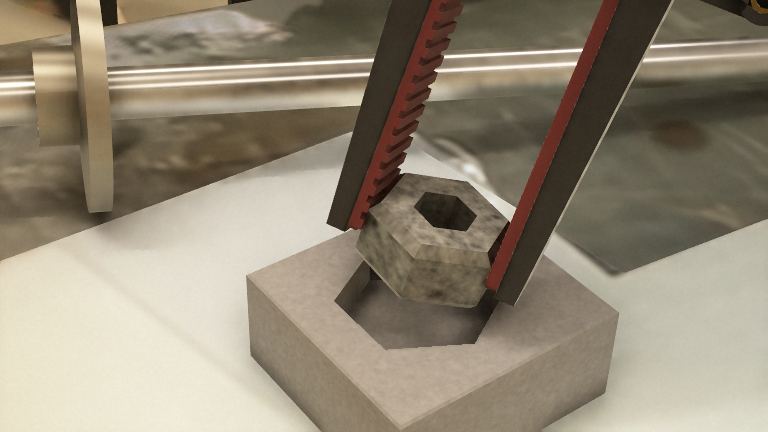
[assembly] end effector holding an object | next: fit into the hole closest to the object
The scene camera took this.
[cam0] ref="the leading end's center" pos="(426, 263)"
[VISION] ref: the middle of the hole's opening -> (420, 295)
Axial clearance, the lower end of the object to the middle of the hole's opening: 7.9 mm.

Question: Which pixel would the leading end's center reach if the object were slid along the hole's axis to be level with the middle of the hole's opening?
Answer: (425, 290)

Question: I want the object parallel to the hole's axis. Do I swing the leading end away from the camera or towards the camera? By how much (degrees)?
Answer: Away, 2°

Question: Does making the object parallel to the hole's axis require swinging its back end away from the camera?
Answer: No

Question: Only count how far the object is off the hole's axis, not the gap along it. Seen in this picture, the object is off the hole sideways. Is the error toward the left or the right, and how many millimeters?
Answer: Toward the right, 1.1 mm

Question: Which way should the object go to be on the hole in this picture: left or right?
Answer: left

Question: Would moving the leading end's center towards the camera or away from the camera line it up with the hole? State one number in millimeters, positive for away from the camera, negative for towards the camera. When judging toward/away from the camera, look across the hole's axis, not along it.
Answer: -2.0

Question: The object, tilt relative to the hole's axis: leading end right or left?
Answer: Left

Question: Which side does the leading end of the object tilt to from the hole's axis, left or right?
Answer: Left

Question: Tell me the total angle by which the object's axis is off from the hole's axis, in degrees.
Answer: 13°
